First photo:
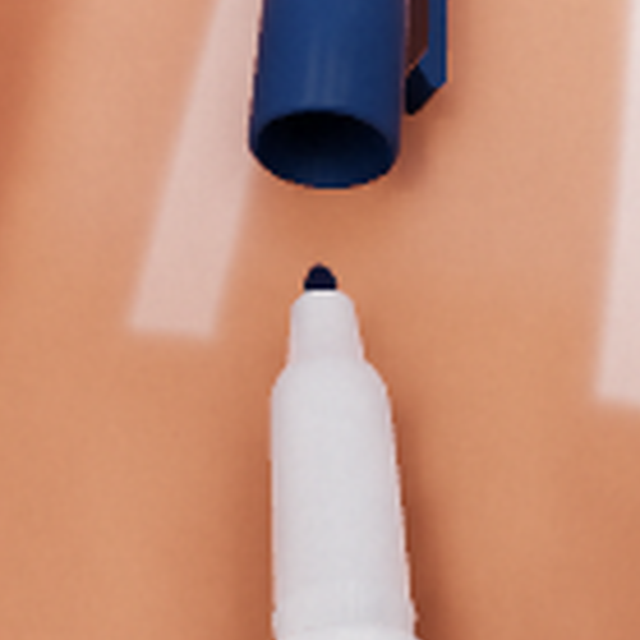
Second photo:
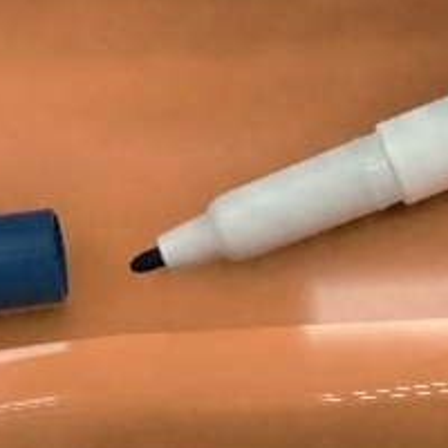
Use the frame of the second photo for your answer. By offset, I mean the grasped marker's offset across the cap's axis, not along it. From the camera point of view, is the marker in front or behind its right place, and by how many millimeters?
Behind, 4 mm
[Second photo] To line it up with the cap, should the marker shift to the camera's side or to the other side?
the camera's side
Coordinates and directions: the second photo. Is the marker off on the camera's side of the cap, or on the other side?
the other side
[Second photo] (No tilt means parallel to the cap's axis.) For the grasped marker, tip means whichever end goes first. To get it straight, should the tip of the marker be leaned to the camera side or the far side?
Lean it 7° to the camera side.
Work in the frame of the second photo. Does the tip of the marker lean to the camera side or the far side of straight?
It leans to the far side, by 7°.
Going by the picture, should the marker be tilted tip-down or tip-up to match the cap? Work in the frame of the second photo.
tip-up
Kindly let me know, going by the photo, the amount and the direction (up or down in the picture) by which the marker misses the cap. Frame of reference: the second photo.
Down, 2 mm
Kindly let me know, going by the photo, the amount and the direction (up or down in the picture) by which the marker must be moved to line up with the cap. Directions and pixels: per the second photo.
Up, 2 mm
